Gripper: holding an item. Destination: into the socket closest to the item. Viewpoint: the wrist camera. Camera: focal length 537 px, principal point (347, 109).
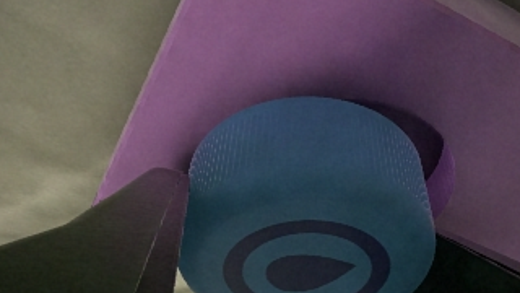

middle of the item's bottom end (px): (307, 186)
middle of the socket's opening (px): (342, 189)
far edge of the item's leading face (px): (312, 254)
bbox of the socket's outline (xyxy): [226, 98, 454, 257]
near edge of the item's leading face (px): (300, 96)
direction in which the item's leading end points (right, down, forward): [-0.06, -0.64, 0.76]
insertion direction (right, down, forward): [-0.07, -0.63, 0.78]
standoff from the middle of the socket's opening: 0.0031 m
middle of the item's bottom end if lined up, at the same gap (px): (343, 204)
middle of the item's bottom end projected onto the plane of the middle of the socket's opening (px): (307, 171)

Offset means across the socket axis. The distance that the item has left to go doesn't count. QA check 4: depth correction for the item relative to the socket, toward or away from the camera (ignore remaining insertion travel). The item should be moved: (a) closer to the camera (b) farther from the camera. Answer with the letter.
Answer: b

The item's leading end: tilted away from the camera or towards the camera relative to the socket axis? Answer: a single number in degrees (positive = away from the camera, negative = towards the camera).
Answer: -1

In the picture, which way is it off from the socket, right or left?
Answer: left
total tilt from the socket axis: 1 degree
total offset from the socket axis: 0.0067 m
